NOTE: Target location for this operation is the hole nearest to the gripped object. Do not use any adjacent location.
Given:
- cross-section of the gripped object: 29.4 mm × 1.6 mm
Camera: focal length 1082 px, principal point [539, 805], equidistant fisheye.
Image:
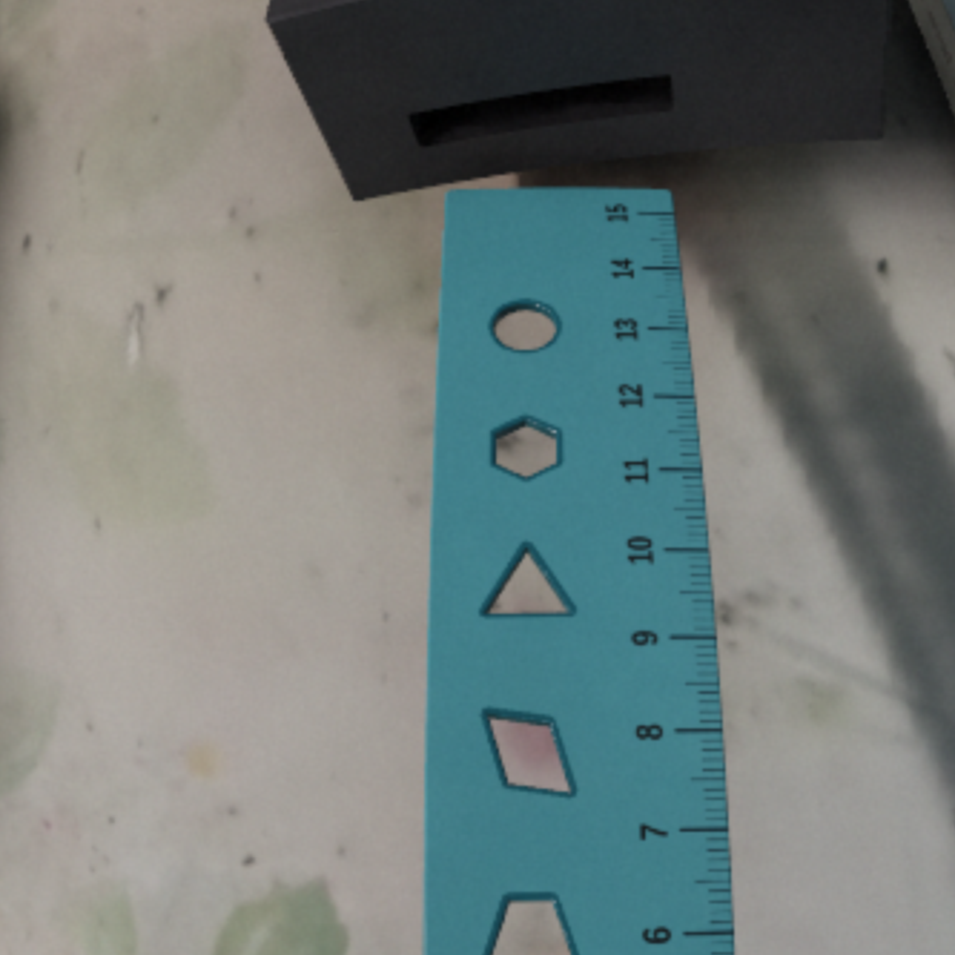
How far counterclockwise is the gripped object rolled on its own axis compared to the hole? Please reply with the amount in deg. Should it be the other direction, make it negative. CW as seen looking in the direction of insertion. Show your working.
Across its leading end, its midline runs from [445, 193] to [671, 192]
Matched to the hole, that would run from [448, 207] to [671, 178]
So it's rolled about 11° clockwise
Answer: -11

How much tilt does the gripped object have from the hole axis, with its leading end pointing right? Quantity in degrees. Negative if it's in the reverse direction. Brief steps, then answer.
Leading end at [558, 190]
50 mm back along its center line: [569, 512]
If it were straight, that would be at [573, 513]
The difference has a component of 4.4 px left
At about 9.37 px/mm, that's 4.4 / 9.37 = 0.5 mm
Its tail end leans asin(0.5 / 50) = 1° that way, so its leading end points right
Answer: +1

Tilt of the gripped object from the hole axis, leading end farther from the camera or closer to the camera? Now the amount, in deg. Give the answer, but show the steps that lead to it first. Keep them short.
If it were straight, the gripped object would be seen about 43° from end-on
It's seen about 43° from end-on
Its tail end leans 43 - 43 = 0°
Answer: 0 degrees

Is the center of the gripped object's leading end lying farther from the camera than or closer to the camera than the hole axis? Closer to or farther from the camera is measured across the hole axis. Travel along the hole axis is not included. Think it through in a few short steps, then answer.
Leading end at [558, 190], hole at [541, 109]
Gap along the axis ≈ 7.8 mm
Pushed straight in, it lands at [557, 153]
Its miss has a component of 44.6 px farther from the camera
Scale that way ≈ 5.46 px/mm
Offset = 44.6 / 5.46 = 8.2 mm
Answer: farther
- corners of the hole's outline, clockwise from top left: [406, 114], [671, 74], [676, 110], [419, 147]
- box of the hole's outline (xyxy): [406, 74, 676, 147]
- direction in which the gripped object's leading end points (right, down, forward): [-0.01, -0.97, 0.25]
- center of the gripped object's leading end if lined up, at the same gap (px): [543, 146]
